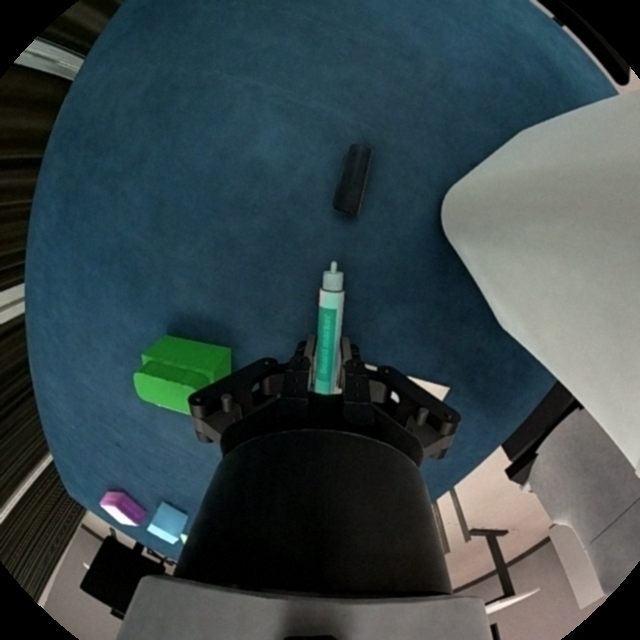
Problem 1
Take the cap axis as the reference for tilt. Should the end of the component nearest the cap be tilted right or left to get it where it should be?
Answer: right
